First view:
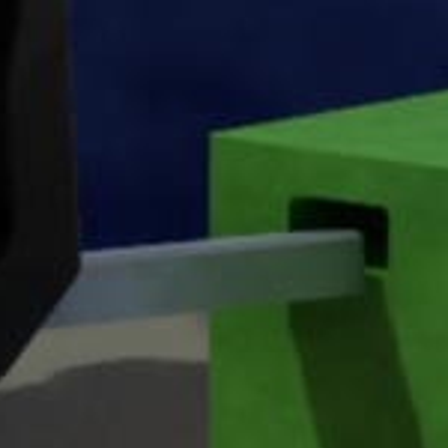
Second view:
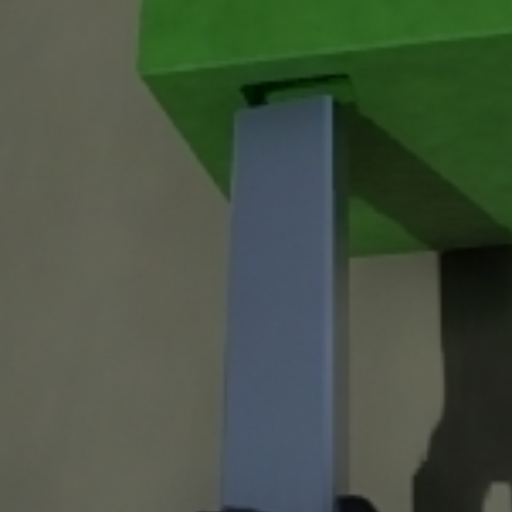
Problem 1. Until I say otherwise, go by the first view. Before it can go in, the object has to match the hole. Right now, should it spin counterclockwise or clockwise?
clockwise
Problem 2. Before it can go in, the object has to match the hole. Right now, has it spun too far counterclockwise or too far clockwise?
counterclockwise
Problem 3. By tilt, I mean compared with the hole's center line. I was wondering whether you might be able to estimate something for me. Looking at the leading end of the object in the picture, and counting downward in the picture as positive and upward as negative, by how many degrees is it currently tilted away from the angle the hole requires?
+3°
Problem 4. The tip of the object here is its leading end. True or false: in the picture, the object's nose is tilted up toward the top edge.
False
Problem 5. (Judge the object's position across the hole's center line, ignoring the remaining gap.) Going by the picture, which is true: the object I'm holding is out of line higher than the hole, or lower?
lower
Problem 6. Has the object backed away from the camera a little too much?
Yes
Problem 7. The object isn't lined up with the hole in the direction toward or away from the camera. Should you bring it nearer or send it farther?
Nearer
